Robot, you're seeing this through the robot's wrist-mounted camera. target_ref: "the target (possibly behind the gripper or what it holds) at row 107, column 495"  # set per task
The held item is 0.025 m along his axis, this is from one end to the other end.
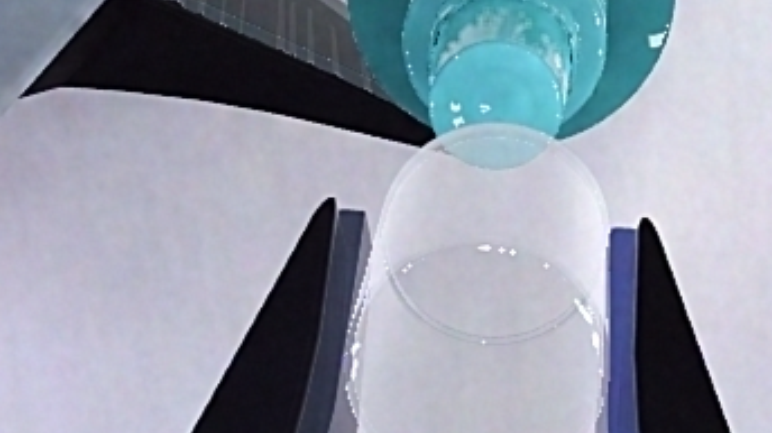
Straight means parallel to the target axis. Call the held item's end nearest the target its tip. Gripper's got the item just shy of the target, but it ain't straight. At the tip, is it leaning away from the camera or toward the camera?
Away

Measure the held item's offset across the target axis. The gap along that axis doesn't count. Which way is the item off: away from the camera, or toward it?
away

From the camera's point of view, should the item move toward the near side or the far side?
Toward the near side.

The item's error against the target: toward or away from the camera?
Away

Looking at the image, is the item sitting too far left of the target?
No
